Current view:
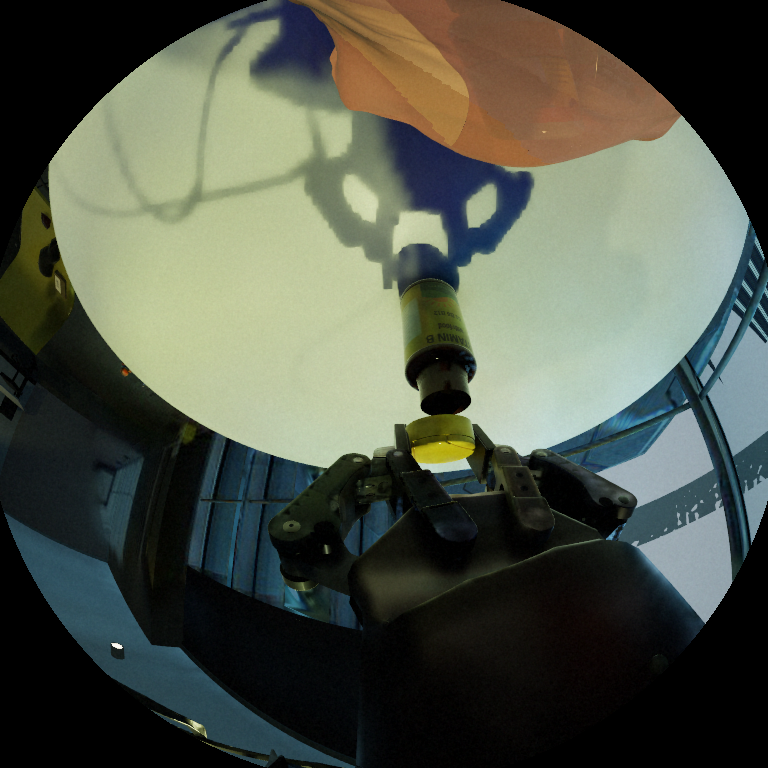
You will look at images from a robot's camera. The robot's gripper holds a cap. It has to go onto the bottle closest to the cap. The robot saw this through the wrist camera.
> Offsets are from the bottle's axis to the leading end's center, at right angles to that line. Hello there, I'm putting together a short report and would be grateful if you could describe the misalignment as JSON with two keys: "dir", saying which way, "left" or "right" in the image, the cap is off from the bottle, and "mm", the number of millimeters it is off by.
{"dir": "left", "mm": 6.2}

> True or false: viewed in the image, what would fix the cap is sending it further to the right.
True

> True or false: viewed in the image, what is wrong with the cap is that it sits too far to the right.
False

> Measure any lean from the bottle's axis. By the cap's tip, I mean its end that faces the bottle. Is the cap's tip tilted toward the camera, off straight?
Yes.

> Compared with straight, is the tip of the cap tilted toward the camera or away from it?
The tip is tilted 5° toward the camera.

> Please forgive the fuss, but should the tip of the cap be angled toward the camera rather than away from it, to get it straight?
No
